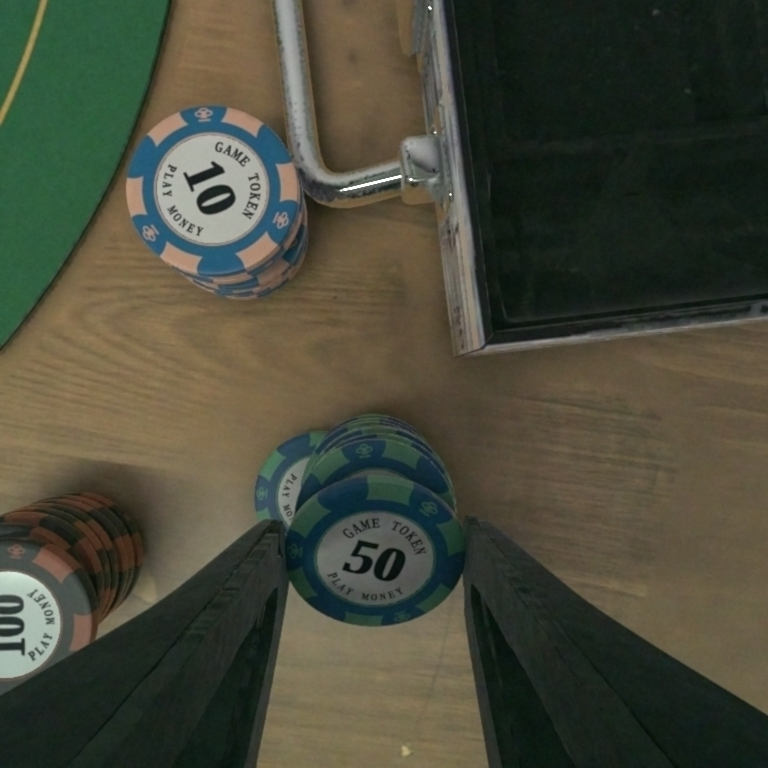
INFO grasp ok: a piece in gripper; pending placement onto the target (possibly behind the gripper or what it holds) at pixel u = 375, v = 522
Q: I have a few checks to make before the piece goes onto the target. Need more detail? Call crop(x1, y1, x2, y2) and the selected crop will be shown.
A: crop(190, 350, 550, 710)
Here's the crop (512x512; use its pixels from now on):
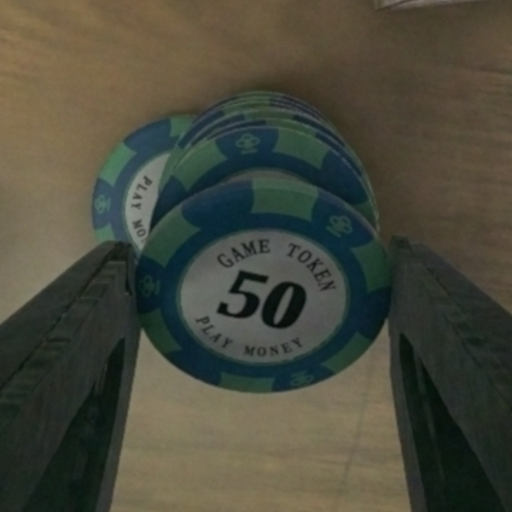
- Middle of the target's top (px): (263,245)
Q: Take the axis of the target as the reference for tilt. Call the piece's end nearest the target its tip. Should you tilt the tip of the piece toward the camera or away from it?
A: away
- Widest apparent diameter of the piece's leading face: 252 px
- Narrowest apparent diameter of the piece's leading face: 202 px
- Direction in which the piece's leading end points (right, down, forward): [-0.02, -0.34, 0.94]
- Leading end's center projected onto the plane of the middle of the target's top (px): (263,267)
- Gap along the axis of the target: 7 mm
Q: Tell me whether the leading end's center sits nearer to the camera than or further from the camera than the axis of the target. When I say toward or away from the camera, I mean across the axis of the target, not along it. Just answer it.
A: Further
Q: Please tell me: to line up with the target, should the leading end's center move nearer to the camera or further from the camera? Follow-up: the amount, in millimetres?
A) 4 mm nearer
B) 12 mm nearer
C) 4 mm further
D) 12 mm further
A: A
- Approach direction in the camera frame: [-0.03, 0.00, 1.00]
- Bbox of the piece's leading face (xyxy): [136, 175, 389, 378]
